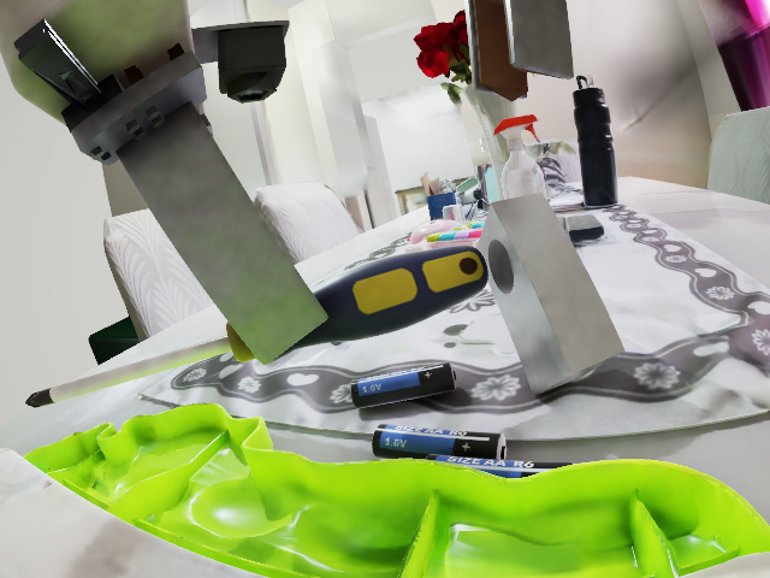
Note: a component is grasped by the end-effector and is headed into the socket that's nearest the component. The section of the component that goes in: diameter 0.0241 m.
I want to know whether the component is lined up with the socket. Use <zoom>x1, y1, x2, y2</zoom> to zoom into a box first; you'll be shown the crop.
<zoom>300, 130, 610, 440</zoom>
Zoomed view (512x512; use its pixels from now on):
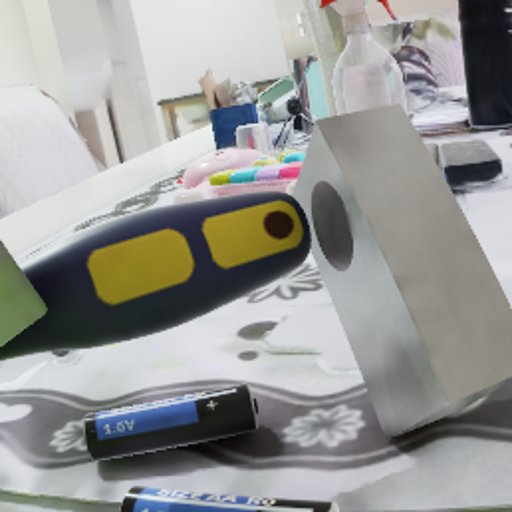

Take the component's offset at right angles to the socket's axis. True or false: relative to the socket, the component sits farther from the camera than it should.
True

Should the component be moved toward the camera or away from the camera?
toward the camera

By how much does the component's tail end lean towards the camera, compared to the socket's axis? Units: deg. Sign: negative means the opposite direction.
13.3

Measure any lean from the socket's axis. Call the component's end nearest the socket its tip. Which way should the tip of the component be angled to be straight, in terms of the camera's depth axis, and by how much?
Toward the camera, 13.3°
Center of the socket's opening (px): [331, 226]
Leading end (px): [292, 227]
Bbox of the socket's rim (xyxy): [311, 180, 353, 271]
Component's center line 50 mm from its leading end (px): [123, 279]
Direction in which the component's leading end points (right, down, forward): [0.91, -0.27, 0.32]
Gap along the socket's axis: 9.0 mm
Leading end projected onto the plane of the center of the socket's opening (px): [322, 219]
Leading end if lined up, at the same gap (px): [300, 234]
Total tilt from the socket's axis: 13.5 degrees
